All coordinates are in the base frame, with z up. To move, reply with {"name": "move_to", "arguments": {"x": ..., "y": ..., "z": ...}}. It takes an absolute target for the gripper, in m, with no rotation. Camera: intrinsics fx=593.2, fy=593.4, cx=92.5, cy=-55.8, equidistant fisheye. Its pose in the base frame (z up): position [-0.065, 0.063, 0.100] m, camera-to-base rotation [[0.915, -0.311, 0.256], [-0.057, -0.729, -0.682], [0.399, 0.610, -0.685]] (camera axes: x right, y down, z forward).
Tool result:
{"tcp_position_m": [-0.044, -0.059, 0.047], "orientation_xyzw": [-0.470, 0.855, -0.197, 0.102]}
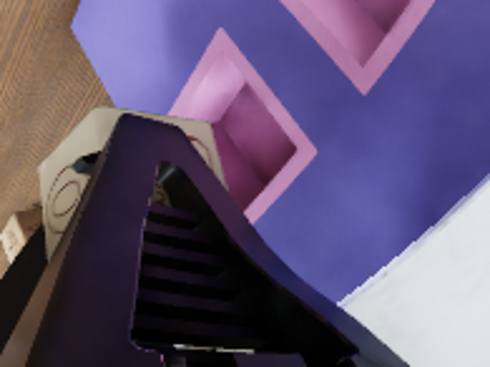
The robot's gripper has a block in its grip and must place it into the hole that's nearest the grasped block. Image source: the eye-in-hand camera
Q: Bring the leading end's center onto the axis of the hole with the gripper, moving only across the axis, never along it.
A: {"name": "move_to", "arguments": {"x": -0.041, "y": -0.053, "z": 0.036}}
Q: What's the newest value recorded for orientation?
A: [-0.470, 0.855, -0.197, 0.102]
